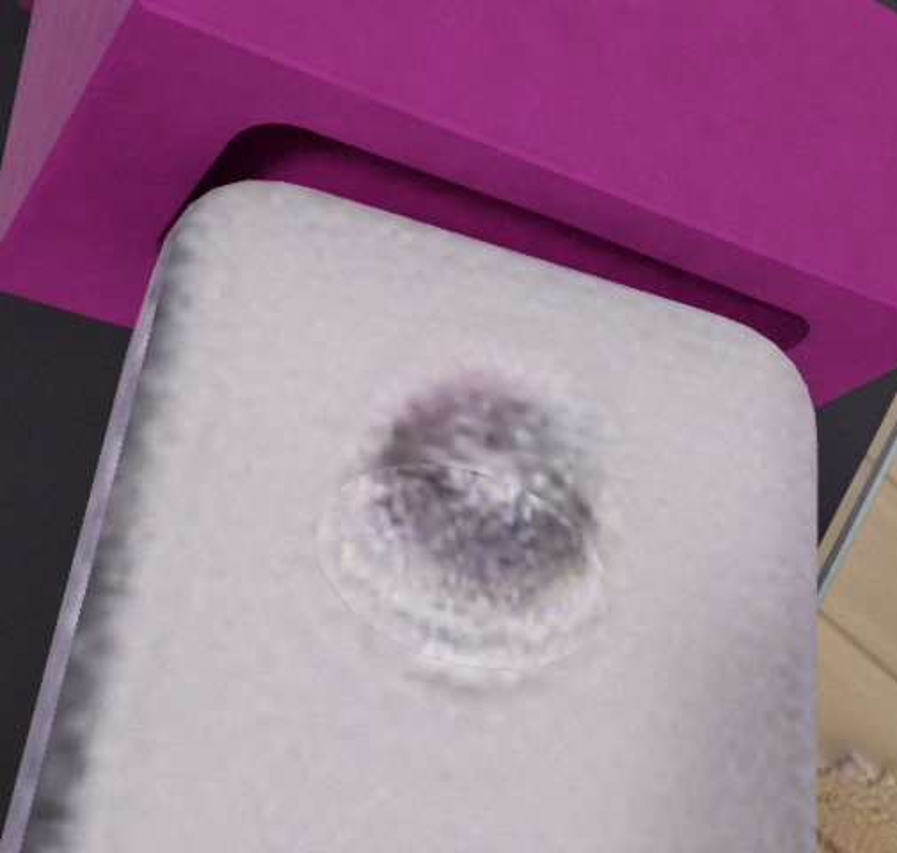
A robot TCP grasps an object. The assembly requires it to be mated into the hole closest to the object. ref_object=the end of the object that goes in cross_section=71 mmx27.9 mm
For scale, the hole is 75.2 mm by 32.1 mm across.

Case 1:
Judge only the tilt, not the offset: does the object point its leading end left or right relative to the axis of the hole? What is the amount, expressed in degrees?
right, 6 degrees
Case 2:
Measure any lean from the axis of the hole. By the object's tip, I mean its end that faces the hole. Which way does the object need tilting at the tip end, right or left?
Left
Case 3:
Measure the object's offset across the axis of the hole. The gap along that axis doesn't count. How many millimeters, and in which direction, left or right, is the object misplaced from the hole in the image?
1.2 mm, left
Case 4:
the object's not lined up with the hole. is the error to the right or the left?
to the left
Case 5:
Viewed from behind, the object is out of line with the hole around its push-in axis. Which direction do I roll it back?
Clockwise
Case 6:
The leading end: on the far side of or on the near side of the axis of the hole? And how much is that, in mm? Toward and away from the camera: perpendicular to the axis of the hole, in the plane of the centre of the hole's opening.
near side, 6.8 mm
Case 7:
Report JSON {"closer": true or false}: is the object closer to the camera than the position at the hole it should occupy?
{"closer": true}
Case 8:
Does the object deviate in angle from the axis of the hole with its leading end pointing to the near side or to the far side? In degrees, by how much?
0 degrees
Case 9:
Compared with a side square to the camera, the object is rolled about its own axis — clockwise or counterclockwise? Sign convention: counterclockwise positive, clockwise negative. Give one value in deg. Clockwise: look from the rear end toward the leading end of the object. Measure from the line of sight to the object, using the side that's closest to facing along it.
-18
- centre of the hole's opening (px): (494, 294)
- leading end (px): (484, 296)
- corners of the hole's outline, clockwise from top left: (255, 105), (833, 324), (657, 423), (139, 262)
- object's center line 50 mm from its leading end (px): (425, 750)
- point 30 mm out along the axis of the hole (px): (494, 536)
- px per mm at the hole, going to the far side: 4.5
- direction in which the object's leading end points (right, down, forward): [0.14, -0.89, 0.42]
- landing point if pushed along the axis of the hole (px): (484, 262)
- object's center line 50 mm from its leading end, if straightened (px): (481, 754)
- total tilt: 6 degrees
